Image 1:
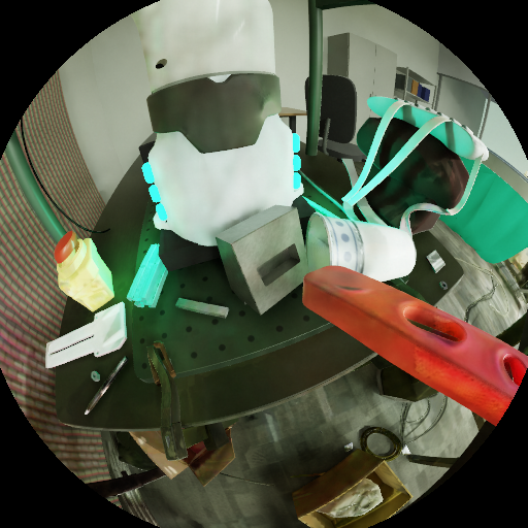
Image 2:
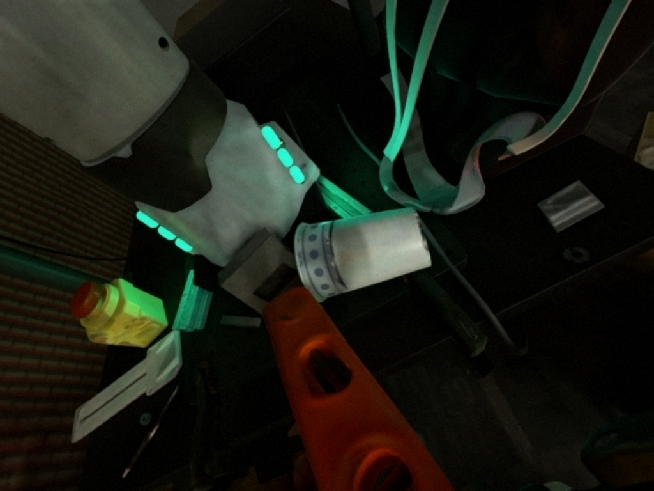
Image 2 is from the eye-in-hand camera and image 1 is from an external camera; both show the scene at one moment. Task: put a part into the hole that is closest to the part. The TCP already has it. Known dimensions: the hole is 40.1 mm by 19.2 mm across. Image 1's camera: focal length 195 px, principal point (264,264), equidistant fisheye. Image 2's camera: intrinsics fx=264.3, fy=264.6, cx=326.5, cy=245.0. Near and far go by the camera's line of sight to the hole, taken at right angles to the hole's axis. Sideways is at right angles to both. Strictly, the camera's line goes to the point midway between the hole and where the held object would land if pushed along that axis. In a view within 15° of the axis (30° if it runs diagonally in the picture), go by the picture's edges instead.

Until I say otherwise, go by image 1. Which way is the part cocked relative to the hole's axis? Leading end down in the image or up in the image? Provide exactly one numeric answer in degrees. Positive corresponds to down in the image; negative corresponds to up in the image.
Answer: -1
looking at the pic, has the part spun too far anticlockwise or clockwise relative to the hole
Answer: clockwise
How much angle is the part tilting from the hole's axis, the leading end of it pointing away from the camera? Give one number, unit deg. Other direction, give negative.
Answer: 0
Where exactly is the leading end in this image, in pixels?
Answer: (316,280)
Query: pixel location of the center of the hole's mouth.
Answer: (280,264)
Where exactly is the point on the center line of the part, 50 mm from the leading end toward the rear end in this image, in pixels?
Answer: (385,317)
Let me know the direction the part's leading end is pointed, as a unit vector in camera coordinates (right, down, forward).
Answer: [-0.58, -0.33, 0.75]
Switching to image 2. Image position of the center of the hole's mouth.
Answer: (276,282)
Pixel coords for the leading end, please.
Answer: (287,301)
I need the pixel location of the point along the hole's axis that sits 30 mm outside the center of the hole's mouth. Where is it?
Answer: (285,299)
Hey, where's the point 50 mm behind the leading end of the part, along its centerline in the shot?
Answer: (309,344)
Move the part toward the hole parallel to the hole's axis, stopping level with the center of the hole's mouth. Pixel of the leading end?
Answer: (276,282)
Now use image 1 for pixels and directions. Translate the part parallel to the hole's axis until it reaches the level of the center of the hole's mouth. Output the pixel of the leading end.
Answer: (280,263)
